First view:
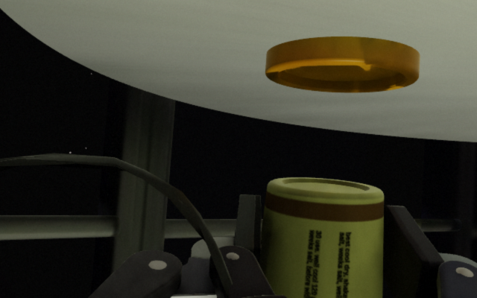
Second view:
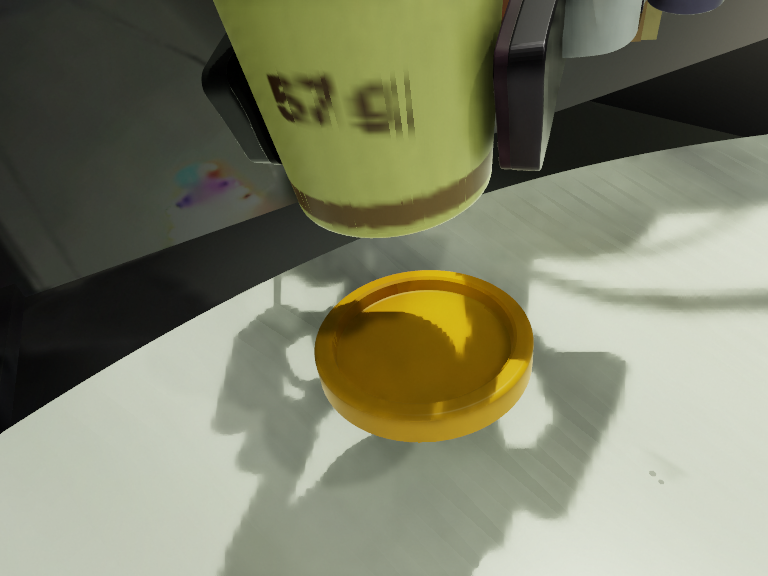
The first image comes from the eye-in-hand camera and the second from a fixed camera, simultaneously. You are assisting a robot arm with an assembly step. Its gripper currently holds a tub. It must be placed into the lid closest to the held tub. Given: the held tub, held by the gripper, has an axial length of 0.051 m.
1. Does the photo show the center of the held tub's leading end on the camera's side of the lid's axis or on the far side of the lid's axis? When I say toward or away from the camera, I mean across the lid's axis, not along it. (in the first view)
camera's side
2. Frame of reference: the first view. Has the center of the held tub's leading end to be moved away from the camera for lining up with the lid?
yes
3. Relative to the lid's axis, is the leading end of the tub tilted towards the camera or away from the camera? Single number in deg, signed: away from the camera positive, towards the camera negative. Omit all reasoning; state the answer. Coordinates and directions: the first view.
-7
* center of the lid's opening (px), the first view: (339,79)
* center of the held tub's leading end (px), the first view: (324,184)
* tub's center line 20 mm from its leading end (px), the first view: (320,244)
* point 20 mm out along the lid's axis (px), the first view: (336,137)
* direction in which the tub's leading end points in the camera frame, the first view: [0.05, -1.00, -0.07]
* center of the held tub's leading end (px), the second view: (393,182)
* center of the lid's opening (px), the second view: (420,331)
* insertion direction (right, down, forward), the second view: [0.13, 0.80, 0.59]
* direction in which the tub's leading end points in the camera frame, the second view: [0.15, 0.71, 0.68]
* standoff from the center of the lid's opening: 35.8 mm
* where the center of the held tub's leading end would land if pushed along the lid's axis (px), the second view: (410,320)
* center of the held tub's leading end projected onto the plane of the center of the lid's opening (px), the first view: (331,76)
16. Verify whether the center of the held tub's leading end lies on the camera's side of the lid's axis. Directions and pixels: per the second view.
no
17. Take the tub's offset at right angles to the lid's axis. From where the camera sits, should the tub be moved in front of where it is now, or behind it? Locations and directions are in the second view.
in front
